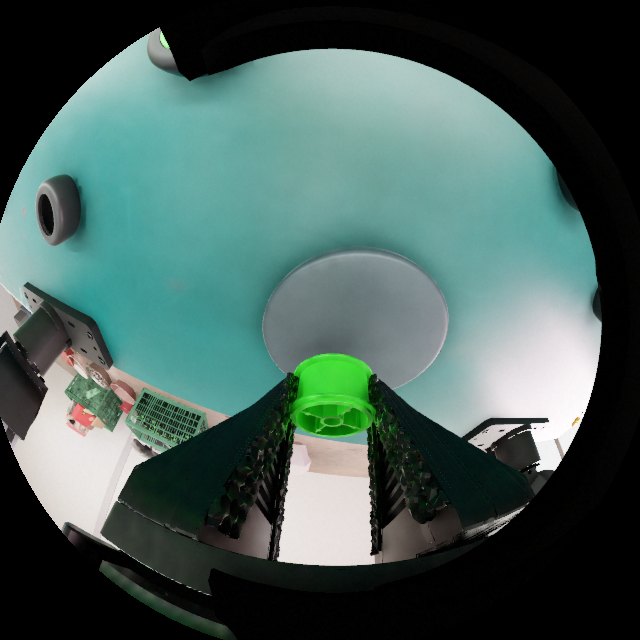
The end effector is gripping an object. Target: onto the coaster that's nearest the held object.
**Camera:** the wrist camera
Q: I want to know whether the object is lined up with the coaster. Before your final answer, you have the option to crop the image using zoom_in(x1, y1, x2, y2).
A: zoom_in(210, 210, 550, 550)
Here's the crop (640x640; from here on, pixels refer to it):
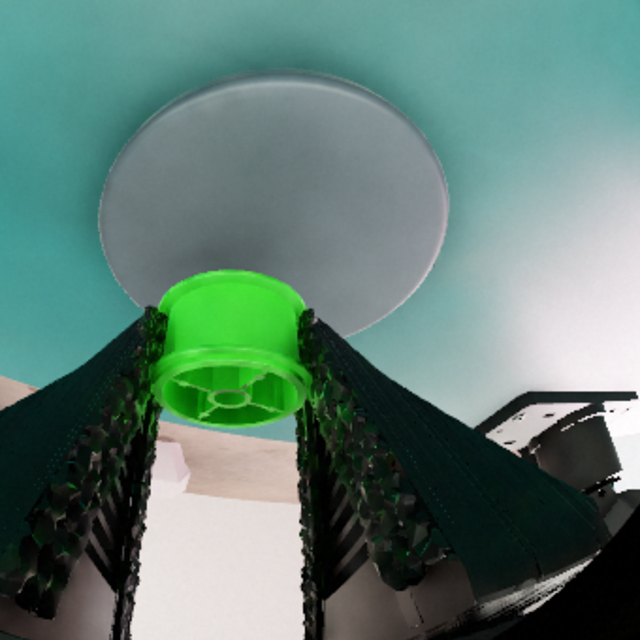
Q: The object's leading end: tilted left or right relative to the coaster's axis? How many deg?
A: 0°
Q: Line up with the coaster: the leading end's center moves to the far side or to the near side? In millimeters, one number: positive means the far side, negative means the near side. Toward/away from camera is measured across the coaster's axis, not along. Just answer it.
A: 5
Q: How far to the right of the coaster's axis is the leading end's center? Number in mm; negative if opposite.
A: -12
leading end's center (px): (232, 315)
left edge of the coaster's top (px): (140, 261)
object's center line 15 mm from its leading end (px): (230, 371)
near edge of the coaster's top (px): (277, 129)
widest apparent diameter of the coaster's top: 277 px
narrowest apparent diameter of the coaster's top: 208 px
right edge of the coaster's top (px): (412, 249)
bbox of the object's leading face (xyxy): [159, 265, 306, 354]
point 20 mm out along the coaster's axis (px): (282, 312)
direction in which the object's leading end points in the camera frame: [0.07, -0.62, 0.78]
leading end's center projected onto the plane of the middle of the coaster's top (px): (234, 245)
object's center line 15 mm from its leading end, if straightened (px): (231, 370)
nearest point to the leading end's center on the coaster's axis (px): (283, 326)
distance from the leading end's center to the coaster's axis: 13 mm
